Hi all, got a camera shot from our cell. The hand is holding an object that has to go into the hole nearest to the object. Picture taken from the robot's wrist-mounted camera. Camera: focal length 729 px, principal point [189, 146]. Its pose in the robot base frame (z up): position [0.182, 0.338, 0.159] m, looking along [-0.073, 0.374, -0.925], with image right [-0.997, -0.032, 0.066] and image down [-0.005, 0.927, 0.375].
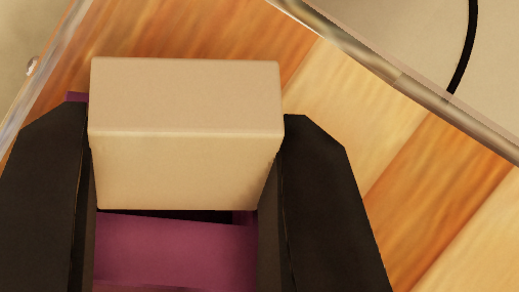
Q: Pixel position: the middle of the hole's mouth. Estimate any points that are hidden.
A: [175, 184]
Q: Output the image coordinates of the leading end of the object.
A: [177, 177]
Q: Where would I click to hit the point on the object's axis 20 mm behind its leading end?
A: [182, 127]
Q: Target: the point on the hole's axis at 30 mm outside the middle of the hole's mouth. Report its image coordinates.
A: [201, 92]
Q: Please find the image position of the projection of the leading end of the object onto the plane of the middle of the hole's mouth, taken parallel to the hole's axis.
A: [175, 184]
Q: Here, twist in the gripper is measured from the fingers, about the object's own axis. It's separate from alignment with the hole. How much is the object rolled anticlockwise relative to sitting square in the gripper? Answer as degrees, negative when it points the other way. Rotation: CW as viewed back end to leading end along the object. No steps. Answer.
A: +1
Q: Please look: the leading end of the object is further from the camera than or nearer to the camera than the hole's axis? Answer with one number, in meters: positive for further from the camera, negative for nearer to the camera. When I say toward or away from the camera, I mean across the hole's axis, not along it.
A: 0.000
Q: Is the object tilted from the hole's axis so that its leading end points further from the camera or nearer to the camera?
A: Further
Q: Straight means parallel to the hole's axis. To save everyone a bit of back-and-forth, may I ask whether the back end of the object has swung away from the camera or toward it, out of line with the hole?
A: Toward
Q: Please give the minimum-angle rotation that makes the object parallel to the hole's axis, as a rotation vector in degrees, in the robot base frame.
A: [6, -4, -4]
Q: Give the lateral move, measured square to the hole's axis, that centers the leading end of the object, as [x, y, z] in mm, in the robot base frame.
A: [0.1, 0.1, 0.1]
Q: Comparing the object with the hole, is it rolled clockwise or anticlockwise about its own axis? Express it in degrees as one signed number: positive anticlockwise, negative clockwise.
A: +3
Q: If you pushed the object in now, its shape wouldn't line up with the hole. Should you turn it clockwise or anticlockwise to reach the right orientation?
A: Turn it clockwise.
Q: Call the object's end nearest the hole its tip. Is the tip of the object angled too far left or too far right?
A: Too far right
